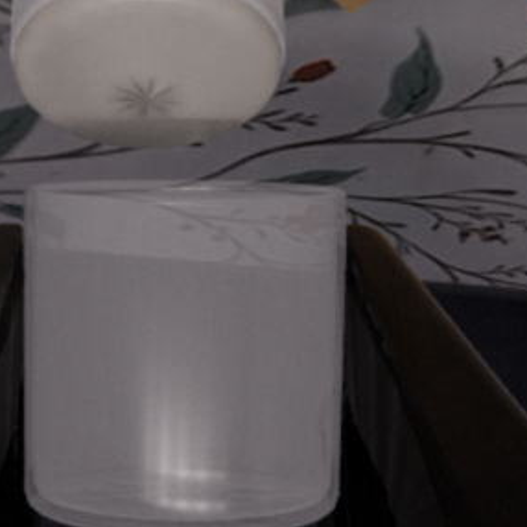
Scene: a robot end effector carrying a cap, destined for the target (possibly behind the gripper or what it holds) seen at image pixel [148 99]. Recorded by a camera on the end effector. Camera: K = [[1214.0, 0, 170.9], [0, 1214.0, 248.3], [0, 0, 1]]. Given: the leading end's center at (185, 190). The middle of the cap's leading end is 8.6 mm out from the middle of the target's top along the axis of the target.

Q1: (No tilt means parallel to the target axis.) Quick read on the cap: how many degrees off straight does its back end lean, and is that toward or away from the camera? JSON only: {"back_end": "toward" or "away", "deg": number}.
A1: {"back_end": "away", "deg": 26}
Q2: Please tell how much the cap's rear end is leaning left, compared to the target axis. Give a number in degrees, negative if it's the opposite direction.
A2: 1
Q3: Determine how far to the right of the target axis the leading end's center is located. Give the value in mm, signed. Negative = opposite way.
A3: 3.0
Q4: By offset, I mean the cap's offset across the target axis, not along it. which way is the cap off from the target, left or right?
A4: right
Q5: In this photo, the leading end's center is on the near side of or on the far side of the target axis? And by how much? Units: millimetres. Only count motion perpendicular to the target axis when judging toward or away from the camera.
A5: far side, 0.4 mm
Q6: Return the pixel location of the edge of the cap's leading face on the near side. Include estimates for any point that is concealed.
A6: (185, 179)
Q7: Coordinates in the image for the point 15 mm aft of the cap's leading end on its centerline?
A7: (183, 375)
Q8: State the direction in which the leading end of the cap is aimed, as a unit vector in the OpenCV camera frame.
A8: [0.01, -1.00, 0.01]
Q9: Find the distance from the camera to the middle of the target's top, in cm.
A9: 10.3 cm
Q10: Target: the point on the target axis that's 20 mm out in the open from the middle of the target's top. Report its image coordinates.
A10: (148, 318)
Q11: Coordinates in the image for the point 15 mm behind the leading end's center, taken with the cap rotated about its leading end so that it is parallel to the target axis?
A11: (188, 363)
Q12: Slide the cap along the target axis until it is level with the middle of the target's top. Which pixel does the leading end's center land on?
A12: (183, 101)
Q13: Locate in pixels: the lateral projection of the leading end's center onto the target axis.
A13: (148, 188)
